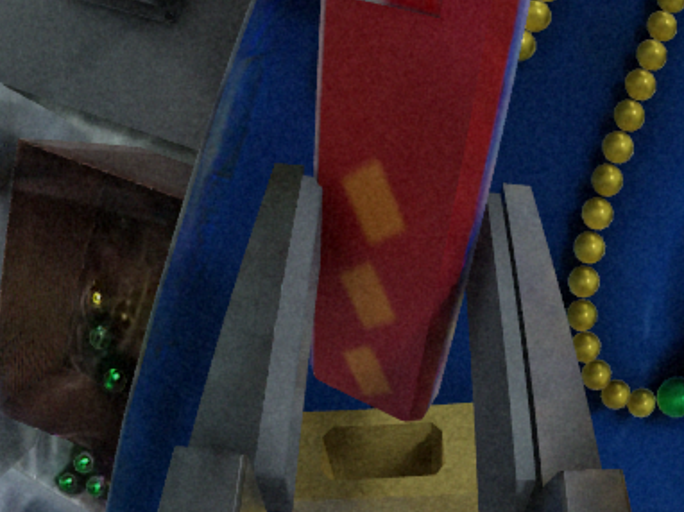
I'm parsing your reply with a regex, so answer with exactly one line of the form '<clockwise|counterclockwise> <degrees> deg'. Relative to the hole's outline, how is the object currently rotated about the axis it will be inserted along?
clockwise 29 deg
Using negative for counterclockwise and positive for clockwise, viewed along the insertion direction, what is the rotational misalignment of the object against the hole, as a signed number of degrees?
+29°
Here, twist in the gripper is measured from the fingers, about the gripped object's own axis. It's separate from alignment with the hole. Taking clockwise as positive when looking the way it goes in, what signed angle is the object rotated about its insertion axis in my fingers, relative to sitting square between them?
27°
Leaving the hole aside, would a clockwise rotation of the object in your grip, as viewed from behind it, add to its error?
Yes
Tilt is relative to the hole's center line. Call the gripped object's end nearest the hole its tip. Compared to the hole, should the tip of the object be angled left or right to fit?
Right.
